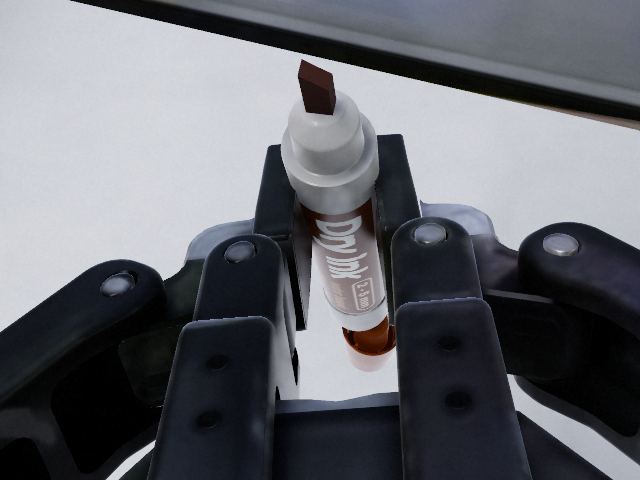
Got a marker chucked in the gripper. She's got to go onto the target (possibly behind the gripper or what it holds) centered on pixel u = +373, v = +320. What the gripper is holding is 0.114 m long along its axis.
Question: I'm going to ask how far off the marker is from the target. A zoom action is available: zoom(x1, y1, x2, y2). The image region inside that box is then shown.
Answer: zoom(320, 250, 420, 350)
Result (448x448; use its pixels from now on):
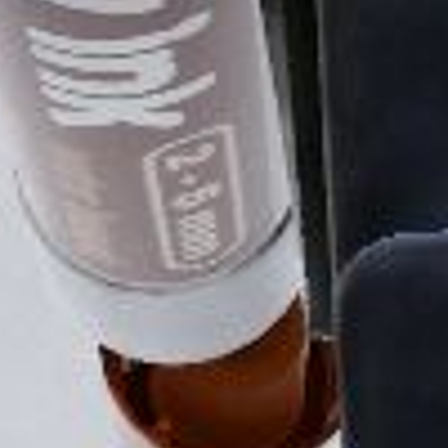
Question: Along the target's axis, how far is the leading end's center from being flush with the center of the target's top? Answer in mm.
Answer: 2 mm
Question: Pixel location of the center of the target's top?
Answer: (238, 313)
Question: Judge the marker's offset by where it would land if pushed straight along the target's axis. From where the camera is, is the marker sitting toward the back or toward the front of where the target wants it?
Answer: back
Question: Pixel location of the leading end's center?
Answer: (175, 231)
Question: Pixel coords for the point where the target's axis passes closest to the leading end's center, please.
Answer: (240, 305)
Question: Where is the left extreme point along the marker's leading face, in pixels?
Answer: (39, 218)
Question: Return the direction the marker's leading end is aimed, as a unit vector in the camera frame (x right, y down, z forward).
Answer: [0.11, 0.38, 0.92]
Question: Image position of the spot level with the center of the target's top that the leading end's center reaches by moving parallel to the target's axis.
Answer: (174, 241)
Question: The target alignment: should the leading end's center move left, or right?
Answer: right
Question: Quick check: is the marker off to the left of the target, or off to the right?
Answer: It's off to the left.
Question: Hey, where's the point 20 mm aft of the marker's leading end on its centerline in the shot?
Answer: (155, 131)
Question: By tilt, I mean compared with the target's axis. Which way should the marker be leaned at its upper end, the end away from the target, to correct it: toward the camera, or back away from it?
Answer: Back away from it
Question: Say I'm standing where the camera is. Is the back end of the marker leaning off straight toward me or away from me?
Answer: Toward
